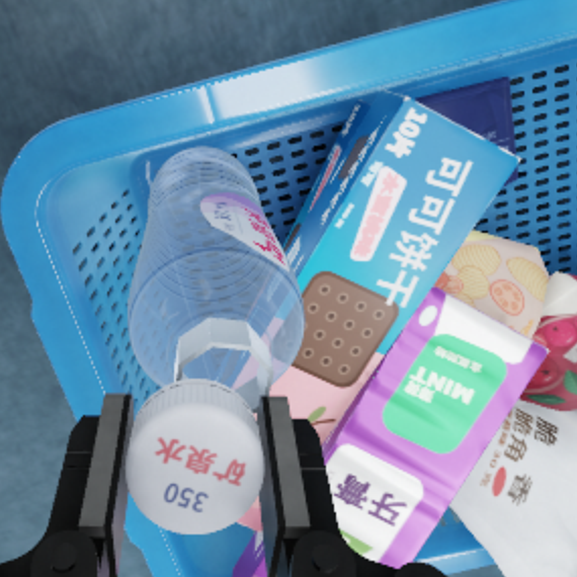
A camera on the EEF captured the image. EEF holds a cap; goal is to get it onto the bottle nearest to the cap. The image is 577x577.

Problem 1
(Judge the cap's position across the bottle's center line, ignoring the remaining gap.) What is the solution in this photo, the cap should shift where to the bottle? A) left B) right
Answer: B

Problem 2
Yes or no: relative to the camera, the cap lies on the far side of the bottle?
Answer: Yes

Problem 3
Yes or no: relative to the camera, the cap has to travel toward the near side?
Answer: Yes

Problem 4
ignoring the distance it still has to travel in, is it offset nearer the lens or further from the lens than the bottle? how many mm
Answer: further from the lens, 9.9 mm

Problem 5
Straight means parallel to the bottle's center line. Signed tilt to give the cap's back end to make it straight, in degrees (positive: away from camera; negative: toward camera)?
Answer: +15°
